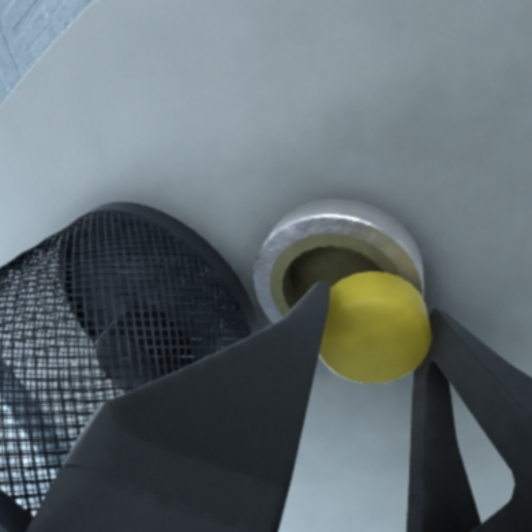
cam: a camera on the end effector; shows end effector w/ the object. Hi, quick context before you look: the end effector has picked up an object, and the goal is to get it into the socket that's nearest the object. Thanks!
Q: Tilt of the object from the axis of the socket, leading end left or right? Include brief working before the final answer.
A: Leading end at [372, 317]
10 mm back along its center line: [373, 340]
If it were straight, that would be at [369, 341]
The difference has a component of 3.3 px right
At about 4.02 px/mm, that's 3.3 / 4.02 = 0.8 mm
Its back end leans asin(0.8 / 10) = 5° that way, so its leading end points left
Final answer: left
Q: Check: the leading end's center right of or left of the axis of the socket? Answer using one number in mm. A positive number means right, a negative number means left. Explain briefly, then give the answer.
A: Leading end at [372, 317], socket at [335, 293]
Gap along the axis ≈ 3.1 mm
Pushed straight in, it lands at [373, 310]
Its miss has a component of 40.2 px right
Scale that way ≈ 3.67 px/mm
Offset = 40.2 / 3.67 = 11.0 mm
Final answer: 11.0
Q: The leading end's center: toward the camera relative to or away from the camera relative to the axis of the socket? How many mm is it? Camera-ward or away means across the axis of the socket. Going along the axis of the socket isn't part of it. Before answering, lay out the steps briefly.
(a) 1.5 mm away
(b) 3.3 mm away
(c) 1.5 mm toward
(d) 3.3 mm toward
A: Leading end at [372, 317], socket at [335, 293]
Gap along the axis ≈ 3.1 mm
Pushed straight in, it lands at [373, 310]
Its miss has a component of 9.4 px away from the camera
Scale that way ≈ 2.87 px/mm
Offset = 9.4 / 2.87 = 3.3 mm
Final answer: b
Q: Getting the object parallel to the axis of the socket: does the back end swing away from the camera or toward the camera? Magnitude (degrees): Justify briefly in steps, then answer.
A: If it were straight, the object would be seen about 39° from end-on
It's seen about 35° from end-on
Its back end leans 39 - 35 = 4° toward the camera, so its leading end points away from the camera
Final answer: away, 4°
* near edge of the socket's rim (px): [343, 247]
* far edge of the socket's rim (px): [329, 334]
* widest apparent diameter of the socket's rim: 111 px
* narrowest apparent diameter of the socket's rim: 88 px
